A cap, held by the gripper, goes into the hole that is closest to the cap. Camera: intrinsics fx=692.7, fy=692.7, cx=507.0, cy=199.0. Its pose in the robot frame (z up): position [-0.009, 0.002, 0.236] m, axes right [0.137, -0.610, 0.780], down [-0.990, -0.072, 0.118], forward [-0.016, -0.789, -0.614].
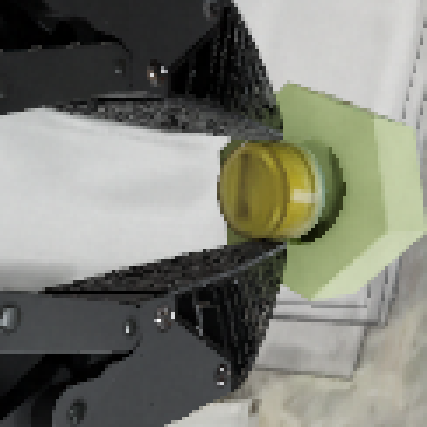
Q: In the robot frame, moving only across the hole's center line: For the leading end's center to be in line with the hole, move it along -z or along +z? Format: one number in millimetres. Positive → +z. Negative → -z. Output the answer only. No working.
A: 1.5
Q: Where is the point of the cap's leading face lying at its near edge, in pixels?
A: (326, 193)
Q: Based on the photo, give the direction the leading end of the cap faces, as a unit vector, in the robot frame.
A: [0.08, -0.97, -0.23]
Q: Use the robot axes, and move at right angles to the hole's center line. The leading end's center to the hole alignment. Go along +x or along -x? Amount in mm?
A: +x, 0.5 mm
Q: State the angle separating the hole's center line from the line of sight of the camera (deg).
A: 37°
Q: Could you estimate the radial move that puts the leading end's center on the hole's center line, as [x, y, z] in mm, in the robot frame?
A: [0.5, -0.5, 1.5]
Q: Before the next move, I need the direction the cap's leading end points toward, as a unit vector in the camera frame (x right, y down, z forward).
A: [0.42, -0.03, 0.91]
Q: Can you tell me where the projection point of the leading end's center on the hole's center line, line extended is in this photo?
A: (292, 189)
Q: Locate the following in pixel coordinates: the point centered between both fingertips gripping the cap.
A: (270, 190)
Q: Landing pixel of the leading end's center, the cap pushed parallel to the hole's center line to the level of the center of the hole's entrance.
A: (293, 190)
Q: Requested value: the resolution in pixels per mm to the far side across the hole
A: 2.8
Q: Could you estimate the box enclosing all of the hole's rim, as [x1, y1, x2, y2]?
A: [253, 135, 345, 244]
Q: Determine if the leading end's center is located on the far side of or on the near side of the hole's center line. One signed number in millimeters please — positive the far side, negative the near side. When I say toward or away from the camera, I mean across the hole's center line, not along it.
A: 1.6
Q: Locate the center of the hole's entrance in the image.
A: (298, 189)
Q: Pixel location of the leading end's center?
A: (287, 190)
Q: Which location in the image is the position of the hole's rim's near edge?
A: (345, 193)
